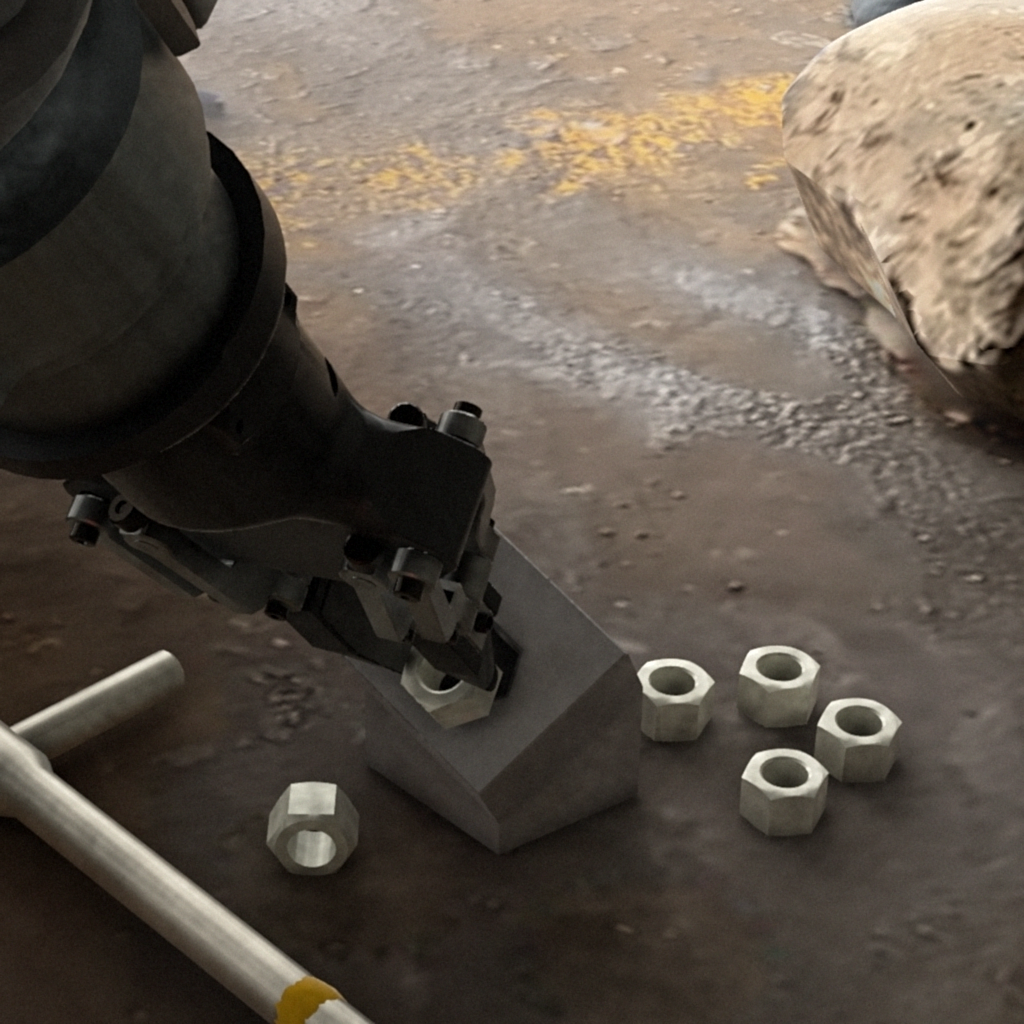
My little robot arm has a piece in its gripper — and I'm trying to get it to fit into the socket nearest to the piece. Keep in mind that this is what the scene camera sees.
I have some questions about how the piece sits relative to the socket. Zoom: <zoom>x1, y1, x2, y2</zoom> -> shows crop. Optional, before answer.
<zoom>310, 520, 610, 820</zoom>
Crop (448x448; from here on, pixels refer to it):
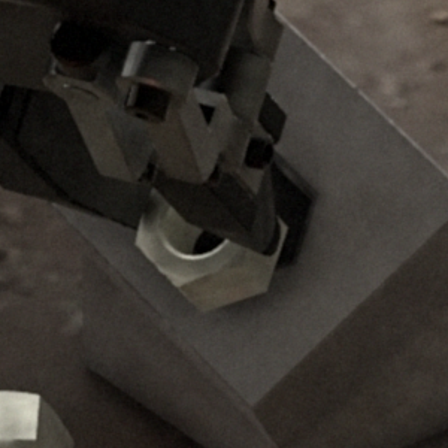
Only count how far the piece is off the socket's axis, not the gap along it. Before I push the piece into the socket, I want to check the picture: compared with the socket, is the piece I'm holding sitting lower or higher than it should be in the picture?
lower
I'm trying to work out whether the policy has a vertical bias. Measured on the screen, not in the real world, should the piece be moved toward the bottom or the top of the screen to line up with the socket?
Top
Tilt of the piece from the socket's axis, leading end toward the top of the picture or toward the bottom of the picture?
down
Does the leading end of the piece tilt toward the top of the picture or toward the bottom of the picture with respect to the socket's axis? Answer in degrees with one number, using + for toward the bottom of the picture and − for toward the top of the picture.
3
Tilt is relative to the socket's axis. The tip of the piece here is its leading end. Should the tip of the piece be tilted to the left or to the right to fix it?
The tip should be tilted to the left.
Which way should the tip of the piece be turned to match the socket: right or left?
Left
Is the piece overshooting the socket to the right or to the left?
left
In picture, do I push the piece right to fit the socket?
Yes
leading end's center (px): (226, 252)
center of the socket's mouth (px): (246, 214)
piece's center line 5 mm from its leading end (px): (216, 240)
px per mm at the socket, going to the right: 5.9
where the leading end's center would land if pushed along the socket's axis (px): (233, 263)
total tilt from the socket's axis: 8°
